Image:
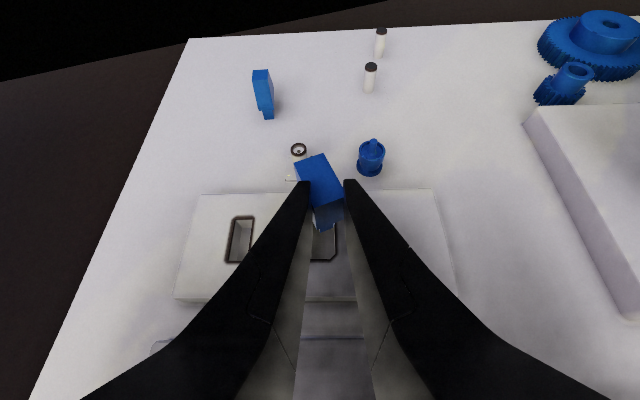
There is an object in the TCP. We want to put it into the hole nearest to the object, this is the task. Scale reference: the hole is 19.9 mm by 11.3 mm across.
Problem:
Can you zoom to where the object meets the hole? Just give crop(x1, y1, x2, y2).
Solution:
crop(220, 150, 370, 300)
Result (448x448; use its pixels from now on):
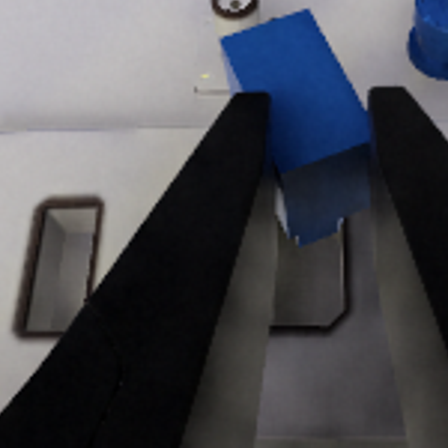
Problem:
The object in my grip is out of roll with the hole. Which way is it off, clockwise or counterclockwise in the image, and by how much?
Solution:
Counterclockwise, by 22°.
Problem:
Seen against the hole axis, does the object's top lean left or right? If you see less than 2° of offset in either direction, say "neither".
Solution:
neither
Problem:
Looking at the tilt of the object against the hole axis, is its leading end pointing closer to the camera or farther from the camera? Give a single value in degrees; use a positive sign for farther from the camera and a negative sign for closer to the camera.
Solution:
-2
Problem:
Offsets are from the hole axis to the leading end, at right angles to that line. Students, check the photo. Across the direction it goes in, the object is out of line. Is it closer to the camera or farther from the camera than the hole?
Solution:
Farther
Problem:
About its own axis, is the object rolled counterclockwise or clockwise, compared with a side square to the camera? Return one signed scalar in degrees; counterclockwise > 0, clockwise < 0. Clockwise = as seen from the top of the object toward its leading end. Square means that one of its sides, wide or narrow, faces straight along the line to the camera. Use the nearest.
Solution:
+18
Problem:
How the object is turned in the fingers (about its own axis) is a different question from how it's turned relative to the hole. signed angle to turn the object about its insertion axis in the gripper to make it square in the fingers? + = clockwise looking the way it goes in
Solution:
+21°
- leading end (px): (303, 189)
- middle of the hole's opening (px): (305, 260)
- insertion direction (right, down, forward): [0.05, 0.49, 0.87]
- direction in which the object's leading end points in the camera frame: [0.04, 0.51, 0.86]
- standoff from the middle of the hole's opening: 7 mm
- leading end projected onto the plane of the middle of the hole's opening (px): (305, 210)
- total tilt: 2°
